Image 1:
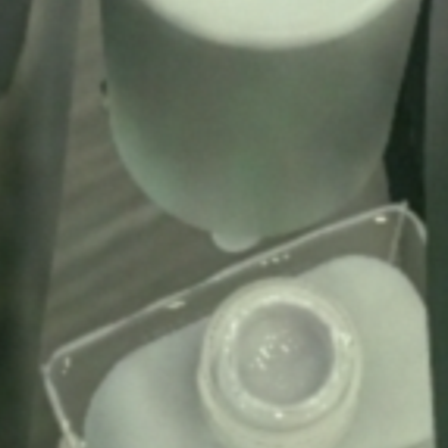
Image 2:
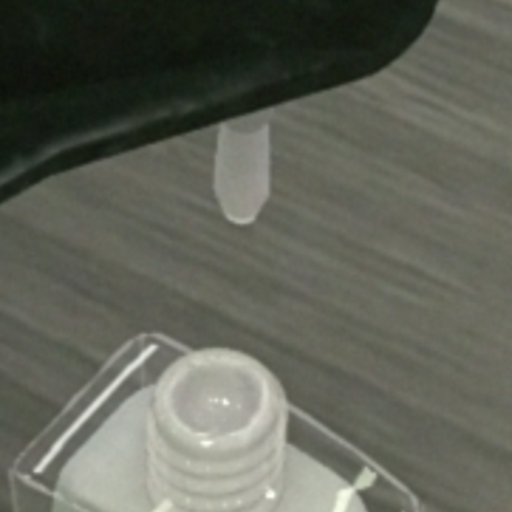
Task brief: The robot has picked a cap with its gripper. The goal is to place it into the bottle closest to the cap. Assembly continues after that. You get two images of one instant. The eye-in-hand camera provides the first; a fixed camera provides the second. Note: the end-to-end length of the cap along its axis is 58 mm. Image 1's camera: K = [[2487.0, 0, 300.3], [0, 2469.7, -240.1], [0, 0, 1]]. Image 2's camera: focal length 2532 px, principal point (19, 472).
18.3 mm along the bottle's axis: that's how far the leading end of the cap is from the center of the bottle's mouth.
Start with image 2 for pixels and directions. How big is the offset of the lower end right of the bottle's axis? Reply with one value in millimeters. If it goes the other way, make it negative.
+1.5

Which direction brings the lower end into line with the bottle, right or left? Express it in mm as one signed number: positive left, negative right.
+1.5

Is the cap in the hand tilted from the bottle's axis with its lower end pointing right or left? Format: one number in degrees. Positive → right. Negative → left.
-1

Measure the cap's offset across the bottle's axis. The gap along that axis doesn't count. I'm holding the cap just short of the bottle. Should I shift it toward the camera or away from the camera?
I should shift it toward the camera.

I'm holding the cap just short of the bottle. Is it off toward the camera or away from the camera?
It's off away from the camera.
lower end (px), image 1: (240, 234)
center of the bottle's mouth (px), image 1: (282, 352)
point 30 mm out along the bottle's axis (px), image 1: (293, 238)
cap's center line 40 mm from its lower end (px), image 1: (256, 18)
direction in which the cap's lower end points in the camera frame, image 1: [-0.04, 0.45, 0.89]
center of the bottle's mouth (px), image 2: (216, 395)
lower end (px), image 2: (240, 213)
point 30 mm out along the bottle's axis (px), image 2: (221, 157)
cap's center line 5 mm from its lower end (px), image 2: (242, 172)
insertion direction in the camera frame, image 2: [0.05, 0.56, 0.83]
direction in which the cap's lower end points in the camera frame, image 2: [0.04, 0.55, 0.84]
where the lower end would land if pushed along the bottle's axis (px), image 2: (236, 353)
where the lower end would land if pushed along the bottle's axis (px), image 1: (238, 303)

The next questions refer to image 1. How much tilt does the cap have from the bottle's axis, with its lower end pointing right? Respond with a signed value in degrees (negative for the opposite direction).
-1
